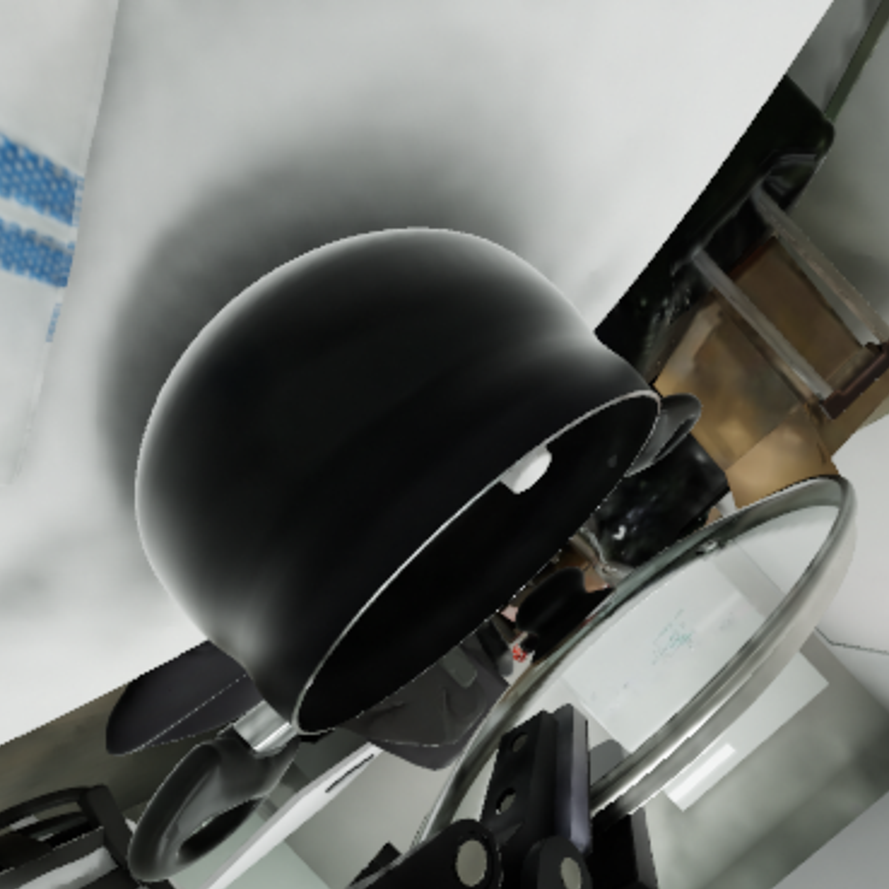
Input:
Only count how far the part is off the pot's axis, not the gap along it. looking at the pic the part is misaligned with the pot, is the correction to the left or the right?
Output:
to the left
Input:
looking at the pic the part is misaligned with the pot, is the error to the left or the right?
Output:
to the right
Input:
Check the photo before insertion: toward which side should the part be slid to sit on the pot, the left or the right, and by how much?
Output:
The left, 12 mm
